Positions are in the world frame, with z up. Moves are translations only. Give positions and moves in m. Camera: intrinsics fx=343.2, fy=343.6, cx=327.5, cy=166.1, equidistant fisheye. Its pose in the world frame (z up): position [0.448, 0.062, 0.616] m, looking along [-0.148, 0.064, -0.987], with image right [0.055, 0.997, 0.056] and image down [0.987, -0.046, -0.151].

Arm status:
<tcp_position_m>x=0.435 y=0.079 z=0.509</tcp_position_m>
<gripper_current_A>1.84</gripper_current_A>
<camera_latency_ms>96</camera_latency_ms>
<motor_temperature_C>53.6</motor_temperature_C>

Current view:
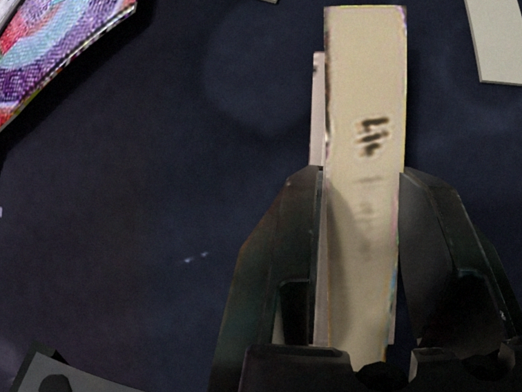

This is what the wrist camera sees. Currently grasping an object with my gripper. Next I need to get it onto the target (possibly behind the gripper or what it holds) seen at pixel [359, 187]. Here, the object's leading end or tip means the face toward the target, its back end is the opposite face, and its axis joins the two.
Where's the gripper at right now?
x=0.435 y=0.079 z=0.509

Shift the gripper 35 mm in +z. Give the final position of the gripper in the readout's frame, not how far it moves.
x=0.435 y=0.079 z=0.544
